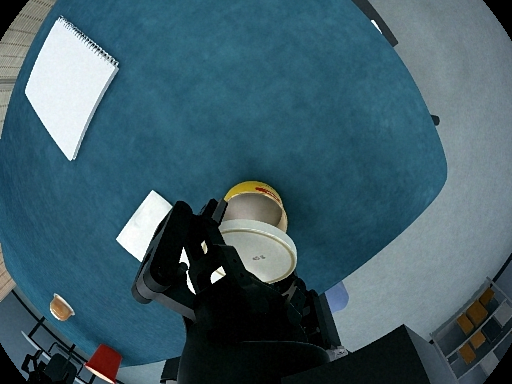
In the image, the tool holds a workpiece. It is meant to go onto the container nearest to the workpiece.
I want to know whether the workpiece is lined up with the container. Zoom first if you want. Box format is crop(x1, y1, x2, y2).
crop(150, 150, 340, 340)
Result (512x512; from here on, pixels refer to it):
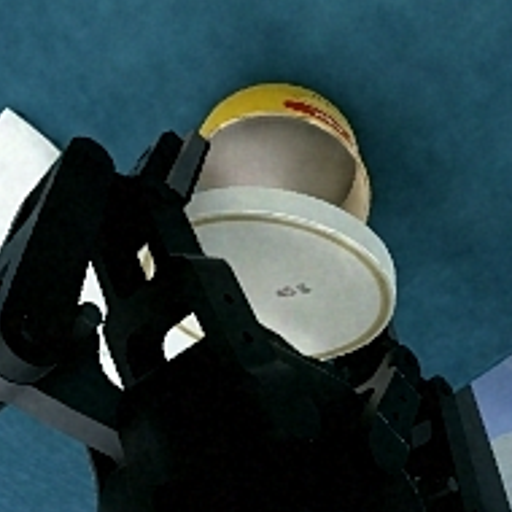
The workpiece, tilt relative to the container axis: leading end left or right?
Right
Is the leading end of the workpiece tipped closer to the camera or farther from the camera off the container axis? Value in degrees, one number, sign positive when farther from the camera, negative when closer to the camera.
-17
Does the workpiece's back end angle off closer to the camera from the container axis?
No
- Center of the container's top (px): [273, 203]
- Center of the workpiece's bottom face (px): [267, 277]
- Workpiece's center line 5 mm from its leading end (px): [264, 290]
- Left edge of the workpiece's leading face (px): [145, 257]
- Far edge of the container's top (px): [267, 281]
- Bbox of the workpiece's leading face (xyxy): [145, 186, 394, 341]
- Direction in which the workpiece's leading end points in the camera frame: [0.11, -0.58, 0.80]
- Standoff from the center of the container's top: 44.6 mm
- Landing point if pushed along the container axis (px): [272, 206]
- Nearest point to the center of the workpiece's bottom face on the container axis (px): [268, 273]
